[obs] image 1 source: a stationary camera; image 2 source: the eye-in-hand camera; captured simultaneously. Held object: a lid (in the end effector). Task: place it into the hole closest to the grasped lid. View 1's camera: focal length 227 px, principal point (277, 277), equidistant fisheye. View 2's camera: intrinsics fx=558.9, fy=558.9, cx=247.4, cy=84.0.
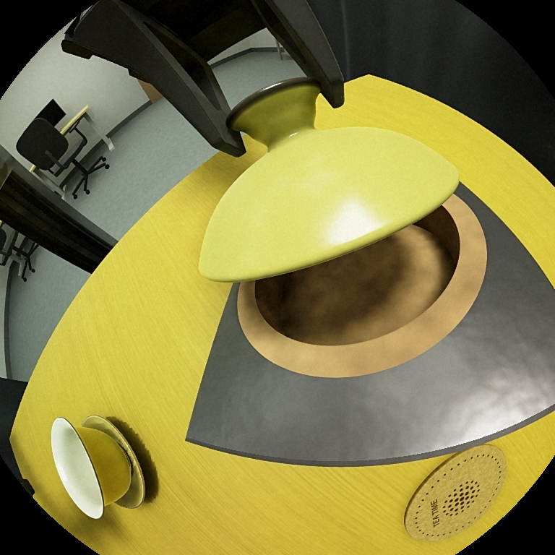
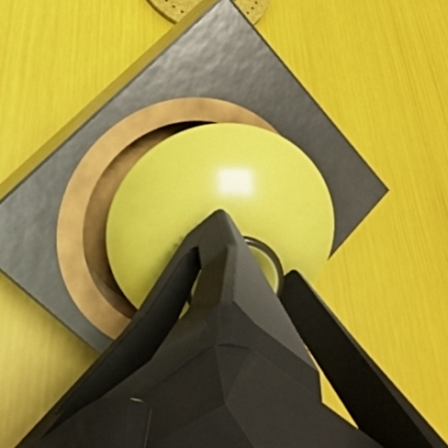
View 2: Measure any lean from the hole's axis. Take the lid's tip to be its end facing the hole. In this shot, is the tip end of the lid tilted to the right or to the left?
It's tilted to the right.
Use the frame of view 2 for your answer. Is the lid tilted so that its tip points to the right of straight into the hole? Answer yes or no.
yes
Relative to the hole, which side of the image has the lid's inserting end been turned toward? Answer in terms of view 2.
Right
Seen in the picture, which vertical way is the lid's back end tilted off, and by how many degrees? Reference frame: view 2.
Down, 7.9°
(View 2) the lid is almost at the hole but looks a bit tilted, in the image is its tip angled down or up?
its tip is angled up.
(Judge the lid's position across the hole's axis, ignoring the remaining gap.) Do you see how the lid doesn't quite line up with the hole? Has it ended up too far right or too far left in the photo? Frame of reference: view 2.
It's ended up too far right.
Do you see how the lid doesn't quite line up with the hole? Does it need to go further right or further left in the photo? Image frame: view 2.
It needs to go further left.
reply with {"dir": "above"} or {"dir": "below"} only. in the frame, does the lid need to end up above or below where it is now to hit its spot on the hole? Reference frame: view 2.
{"dir": "below"}
